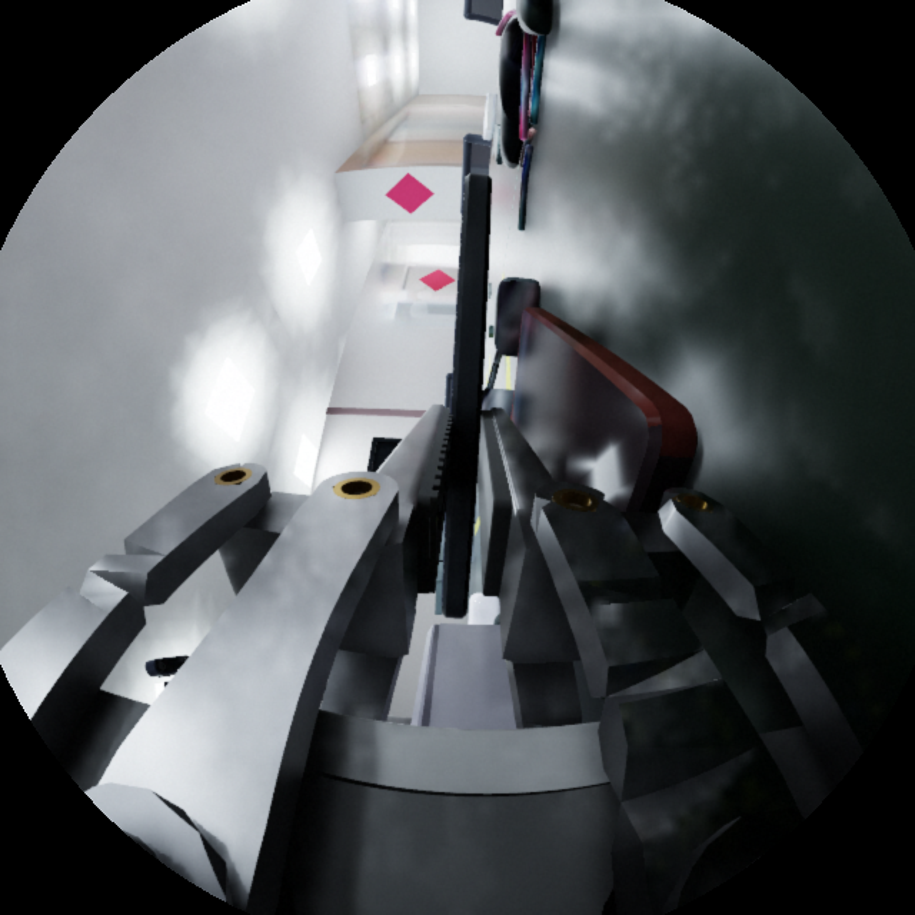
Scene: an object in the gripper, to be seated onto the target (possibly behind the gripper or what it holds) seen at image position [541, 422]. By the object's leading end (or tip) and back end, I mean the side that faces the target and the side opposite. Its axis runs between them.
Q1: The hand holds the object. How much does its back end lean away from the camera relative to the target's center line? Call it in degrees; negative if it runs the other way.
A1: +1
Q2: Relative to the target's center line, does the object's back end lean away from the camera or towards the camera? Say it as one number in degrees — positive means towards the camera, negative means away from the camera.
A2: -1
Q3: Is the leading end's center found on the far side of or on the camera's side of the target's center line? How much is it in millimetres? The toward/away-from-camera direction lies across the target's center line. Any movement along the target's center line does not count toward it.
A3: Unclear from this view: somewhere between 2.0 mm to the camera's side and 10.0 mm to the far side. A closer look or another angle would help.
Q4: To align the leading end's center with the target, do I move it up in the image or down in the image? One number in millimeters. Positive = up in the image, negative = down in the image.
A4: +0.9
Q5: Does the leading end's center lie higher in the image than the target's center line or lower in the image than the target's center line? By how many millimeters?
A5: 0.9 mm lower
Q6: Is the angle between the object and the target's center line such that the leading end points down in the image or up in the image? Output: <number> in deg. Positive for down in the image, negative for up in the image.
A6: 0
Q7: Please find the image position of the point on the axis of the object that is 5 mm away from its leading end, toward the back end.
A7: (464, 419)
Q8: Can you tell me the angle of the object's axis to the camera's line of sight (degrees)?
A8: 88
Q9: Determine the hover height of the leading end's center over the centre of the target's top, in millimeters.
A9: 28.6
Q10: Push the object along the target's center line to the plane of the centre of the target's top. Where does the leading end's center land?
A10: (539, 424)
